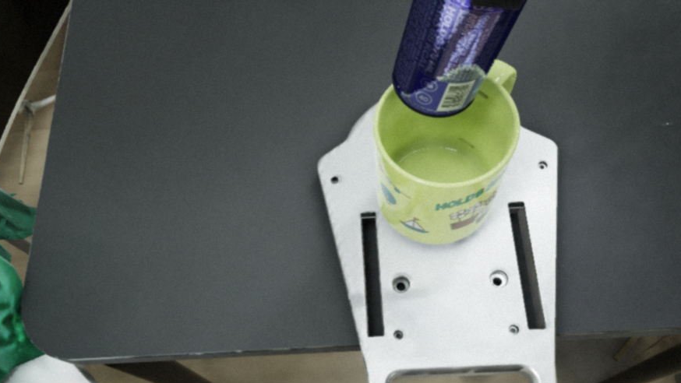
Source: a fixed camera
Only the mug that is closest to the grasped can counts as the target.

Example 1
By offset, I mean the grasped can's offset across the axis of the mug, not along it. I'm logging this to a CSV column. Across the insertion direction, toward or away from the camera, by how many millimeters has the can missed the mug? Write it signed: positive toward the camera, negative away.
-24
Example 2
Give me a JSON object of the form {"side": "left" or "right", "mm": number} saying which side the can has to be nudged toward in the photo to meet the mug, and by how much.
{"side": "right", "mm": 10}
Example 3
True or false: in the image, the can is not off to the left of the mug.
False
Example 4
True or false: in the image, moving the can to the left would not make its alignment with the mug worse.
False
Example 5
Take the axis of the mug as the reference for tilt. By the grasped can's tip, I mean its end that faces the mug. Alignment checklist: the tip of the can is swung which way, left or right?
left
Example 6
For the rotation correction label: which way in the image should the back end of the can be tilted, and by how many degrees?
Left, 10°
